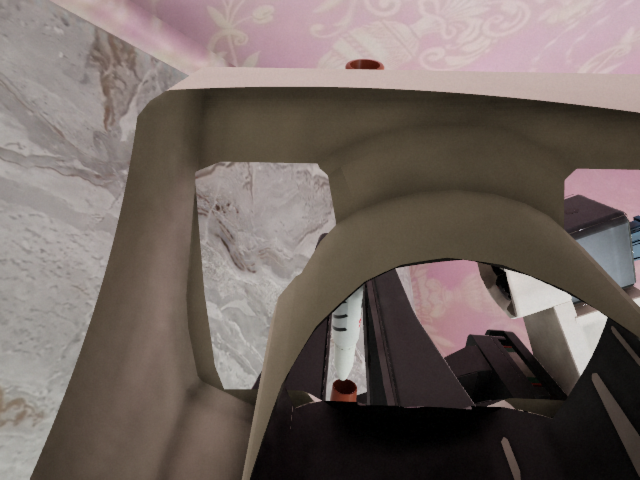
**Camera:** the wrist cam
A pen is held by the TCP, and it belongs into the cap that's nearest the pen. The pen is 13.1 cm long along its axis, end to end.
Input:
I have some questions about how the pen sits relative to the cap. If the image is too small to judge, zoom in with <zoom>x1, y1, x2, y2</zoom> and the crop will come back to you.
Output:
<zoom>290, 300, 400, 410</zoom>
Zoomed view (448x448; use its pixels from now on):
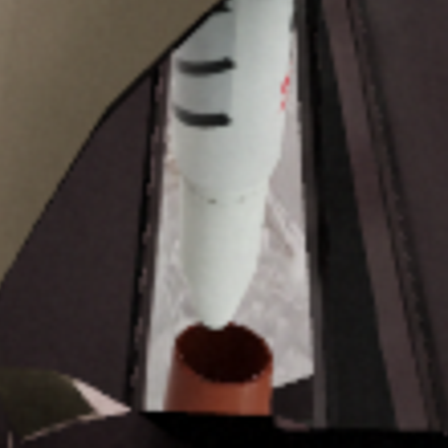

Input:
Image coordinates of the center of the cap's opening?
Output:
[223, 352]

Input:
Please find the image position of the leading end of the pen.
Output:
[213, 324]

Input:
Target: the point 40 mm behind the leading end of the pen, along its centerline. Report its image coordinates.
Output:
[229, 90]

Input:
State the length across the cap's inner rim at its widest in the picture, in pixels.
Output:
89 px

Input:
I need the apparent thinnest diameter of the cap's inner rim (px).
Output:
57 px

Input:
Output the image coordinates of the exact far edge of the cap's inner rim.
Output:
[226, 323]

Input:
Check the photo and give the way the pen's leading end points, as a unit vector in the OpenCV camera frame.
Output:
[0.00, 0.74, 0.67]

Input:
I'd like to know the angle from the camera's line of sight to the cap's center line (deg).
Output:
52°

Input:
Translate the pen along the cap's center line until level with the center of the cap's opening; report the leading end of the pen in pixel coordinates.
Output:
[208, 363]

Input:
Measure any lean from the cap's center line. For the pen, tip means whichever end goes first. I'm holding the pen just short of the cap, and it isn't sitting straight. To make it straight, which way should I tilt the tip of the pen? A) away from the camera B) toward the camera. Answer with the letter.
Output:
B

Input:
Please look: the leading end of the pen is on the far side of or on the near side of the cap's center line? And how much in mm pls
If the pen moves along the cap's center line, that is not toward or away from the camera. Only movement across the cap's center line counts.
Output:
near side, 2.1 mm

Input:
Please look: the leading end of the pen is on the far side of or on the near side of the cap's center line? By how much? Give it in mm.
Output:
near side, 2.1 mm

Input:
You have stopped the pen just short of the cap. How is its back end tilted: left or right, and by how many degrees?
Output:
Left, 2°
